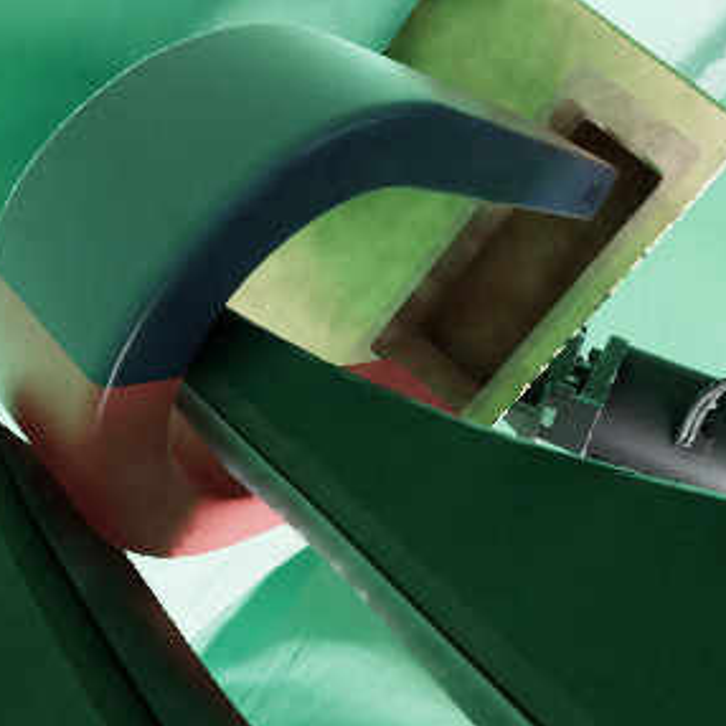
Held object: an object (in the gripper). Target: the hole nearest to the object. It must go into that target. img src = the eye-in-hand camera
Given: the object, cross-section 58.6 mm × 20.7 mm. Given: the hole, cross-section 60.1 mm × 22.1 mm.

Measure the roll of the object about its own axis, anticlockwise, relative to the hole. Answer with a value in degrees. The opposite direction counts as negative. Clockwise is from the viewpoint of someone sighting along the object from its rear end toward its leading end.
8.4

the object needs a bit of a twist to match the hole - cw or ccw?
cw

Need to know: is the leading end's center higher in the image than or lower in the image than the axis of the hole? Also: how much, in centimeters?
0.4 cm lower

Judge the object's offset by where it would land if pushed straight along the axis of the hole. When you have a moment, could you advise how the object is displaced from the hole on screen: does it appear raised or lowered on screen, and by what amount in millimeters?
Lowered, 4 mm

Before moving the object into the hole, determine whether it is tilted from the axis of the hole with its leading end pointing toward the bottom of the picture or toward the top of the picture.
down

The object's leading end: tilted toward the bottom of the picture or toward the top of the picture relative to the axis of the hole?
down

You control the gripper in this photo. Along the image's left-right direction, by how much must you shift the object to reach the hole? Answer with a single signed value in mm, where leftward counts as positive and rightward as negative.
-2 mm
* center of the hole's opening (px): (506, 268)
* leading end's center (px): (483, 294)
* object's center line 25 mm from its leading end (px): (403, 298)
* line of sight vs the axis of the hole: 12.8°
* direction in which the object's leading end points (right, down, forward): [0.55, -0.03, 0.83]

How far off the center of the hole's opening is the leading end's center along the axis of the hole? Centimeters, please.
Unclear when looking along the axis: roughly 0.4 to 1.9 cm. A look from the side would help.
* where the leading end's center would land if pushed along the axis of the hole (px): (495, 290)
